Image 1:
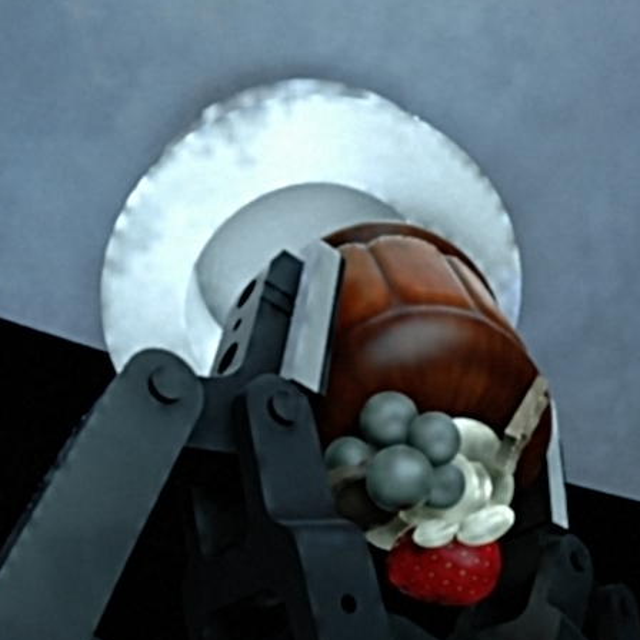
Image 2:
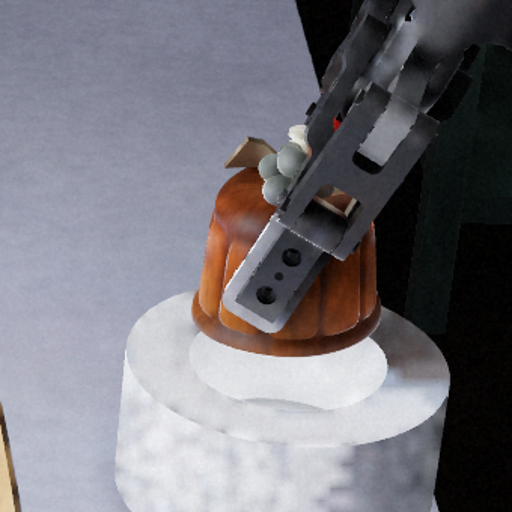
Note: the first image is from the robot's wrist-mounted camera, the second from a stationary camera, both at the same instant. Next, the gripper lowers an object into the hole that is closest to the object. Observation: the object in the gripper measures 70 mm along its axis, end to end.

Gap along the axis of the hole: 0.0079 m
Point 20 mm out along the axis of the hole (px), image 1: (323, 351)
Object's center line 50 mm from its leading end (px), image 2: (292, 179)
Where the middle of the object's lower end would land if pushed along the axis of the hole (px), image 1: (372, 334)
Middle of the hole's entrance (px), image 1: (315, 314)
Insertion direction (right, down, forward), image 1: [-0.17, -0.45, 0.88]
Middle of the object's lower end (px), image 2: (286, 315)
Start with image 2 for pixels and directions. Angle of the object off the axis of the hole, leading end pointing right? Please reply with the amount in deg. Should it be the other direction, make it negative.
4
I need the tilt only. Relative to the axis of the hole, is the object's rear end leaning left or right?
Left
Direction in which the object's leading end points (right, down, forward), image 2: [-0.04, 0.89, 0.46]
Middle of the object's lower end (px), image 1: (377, 348)
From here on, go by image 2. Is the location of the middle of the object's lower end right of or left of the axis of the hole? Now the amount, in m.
Left, 0.0024 m
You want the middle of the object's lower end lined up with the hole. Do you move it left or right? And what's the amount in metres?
Right, 0.0024 m
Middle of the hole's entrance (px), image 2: (288, 359)
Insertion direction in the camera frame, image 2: [-0.10, 0.87, 0.48]
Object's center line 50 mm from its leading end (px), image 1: (437, 461)
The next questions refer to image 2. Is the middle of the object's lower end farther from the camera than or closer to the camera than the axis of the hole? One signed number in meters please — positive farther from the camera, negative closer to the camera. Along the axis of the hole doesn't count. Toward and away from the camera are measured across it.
0.0153
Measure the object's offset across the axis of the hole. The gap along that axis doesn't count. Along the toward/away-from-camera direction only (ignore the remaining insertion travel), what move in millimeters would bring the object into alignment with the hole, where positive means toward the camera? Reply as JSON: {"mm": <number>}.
{"mm": 15.3}
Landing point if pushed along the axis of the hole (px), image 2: (283, 336)
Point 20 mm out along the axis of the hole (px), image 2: (294, 306)
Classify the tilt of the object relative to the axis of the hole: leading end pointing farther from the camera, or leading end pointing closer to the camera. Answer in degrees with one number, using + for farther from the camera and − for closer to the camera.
-1
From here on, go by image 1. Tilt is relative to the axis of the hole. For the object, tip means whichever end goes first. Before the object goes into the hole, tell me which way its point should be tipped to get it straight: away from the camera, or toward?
Toward
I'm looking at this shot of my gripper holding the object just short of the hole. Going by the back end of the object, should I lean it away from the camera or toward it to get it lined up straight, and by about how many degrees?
Away from the camera, 2°
